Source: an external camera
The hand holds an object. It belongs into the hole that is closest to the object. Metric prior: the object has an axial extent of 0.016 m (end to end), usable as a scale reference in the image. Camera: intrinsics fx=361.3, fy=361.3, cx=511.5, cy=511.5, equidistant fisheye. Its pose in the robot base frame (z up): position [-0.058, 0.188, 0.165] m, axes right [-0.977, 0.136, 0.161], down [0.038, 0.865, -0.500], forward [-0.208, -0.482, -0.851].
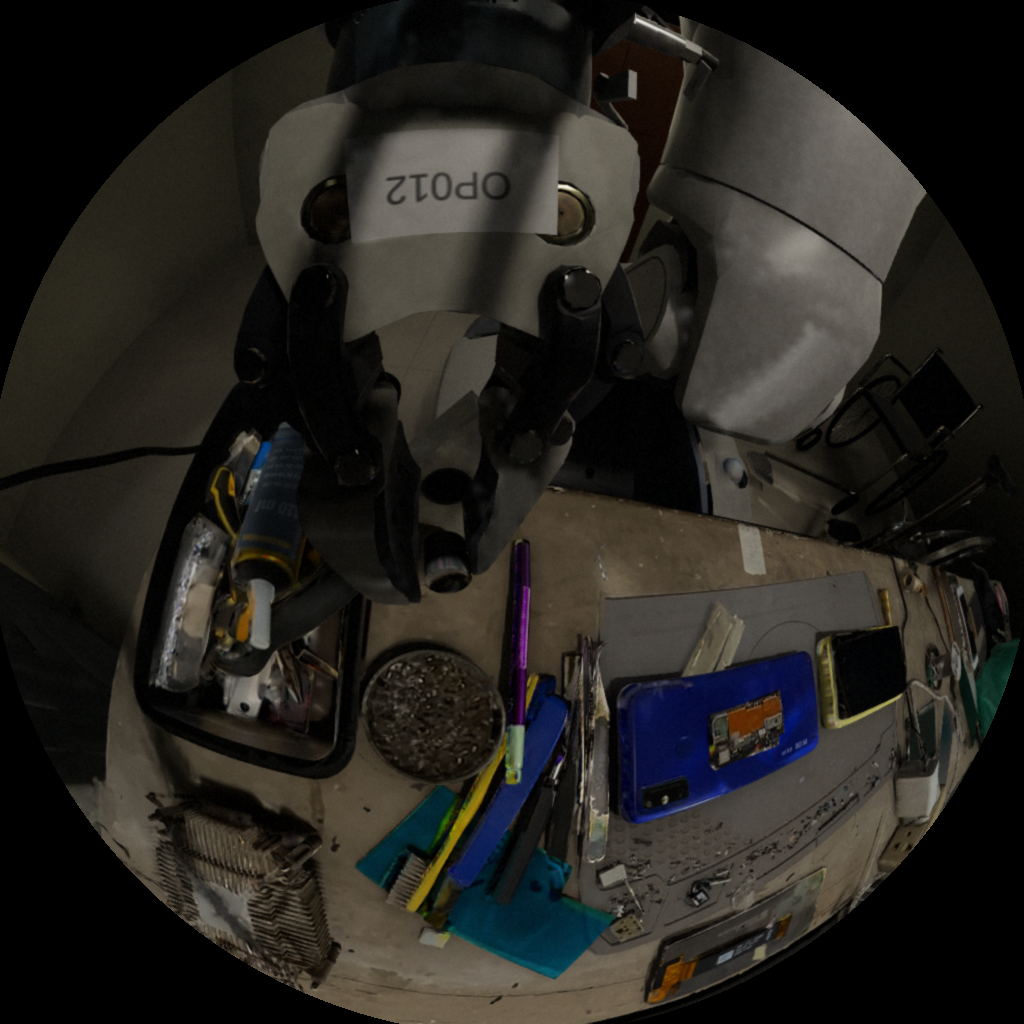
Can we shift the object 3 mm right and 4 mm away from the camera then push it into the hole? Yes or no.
No. Tilt the object's back end 4 degrees away from the camera, pivoting on its leading end. Then make that move, and guide it straight in.
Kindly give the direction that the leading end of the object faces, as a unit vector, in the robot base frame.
[0.02, -0.94, -0.34]
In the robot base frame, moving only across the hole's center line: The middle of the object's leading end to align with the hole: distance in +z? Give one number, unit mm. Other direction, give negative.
-3
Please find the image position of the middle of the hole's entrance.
(447, 487)
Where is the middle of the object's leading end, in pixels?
(443, 544)
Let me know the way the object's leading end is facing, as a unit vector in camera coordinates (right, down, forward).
[-0.21, -0.64, 0.74]
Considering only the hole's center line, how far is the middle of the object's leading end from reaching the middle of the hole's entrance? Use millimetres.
34 mm
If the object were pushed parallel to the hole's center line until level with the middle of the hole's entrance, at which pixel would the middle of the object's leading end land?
(438, 480)
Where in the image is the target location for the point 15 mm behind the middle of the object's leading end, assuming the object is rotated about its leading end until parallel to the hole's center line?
(447, 581)
